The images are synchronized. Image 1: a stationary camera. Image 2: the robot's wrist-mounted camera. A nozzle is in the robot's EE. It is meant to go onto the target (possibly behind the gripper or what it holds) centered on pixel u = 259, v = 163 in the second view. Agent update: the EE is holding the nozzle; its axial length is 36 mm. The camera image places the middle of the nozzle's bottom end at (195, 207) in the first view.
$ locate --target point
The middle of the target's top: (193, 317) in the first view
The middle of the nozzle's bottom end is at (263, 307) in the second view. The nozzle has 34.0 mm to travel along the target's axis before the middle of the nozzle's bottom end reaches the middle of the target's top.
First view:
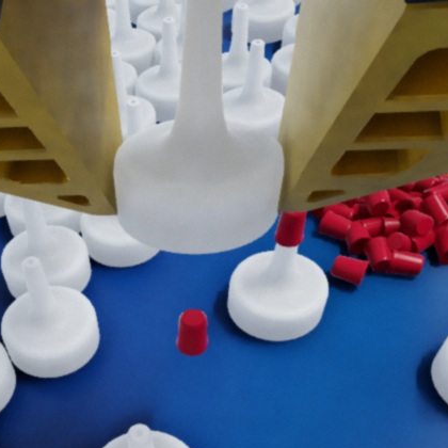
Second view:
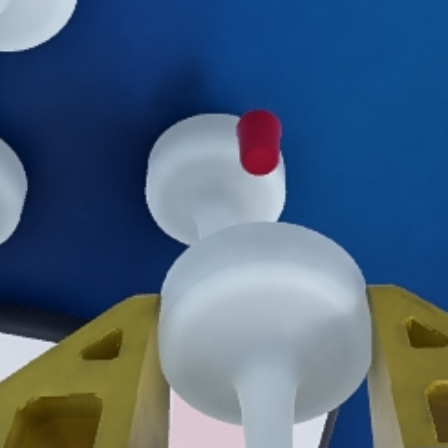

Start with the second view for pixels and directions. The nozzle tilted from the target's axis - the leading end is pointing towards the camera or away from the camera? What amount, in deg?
away, 8°

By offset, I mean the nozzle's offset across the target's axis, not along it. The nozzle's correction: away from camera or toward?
Toward the camera.

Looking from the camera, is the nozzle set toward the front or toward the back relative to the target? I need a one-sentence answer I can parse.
It is set toward the back.

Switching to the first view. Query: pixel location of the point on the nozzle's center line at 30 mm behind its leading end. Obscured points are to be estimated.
(202, 34)

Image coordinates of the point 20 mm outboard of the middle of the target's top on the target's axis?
(195, 256)

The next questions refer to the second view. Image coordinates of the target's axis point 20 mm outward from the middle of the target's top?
(262, 238)

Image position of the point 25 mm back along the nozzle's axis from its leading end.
(268, 426)

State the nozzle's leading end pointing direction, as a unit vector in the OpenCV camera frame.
[0.00, -0.63, 0.77]

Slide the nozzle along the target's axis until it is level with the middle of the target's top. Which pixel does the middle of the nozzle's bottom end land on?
(259, 170)

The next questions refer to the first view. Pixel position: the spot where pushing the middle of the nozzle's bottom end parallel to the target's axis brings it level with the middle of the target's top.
(192, 321)

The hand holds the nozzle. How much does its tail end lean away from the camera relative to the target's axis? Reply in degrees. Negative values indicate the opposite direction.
8

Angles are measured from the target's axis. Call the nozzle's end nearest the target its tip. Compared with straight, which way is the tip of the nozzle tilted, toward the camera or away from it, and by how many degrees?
Toward the camera, 8°
